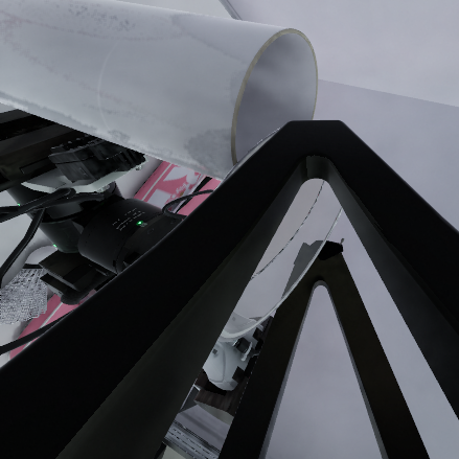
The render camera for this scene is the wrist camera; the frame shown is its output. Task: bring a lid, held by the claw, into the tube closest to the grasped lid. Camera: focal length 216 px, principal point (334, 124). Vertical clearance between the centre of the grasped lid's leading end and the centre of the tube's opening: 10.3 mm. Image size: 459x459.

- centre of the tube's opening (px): (288, 114)
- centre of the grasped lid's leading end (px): (280, 201)
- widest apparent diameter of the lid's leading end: 208 px
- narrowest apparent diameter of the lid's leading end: 91 px
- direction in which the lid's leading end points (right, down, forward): [-0.83, -0.36, 0.42]
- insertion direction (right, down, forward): [-0.95, -0.24, 0.22]
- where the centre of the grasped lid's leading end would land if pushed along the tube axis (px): (255, 192)

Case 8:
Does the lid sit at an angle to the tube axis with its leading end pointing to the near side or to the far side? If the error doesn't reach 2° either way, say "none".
far side

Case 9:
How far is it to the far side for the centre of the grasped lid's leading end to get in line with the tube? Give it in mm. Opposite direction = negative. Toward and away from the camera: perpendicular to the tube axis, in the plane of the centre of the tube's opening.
5

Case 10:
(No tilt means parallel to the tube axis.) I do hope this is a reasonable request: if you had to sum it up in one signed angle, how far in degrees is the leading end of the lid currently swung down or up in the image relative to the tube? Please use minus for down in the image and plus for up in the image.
+11°

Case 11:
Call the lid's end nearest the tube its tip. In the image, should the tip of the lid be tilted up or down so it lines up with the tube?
down
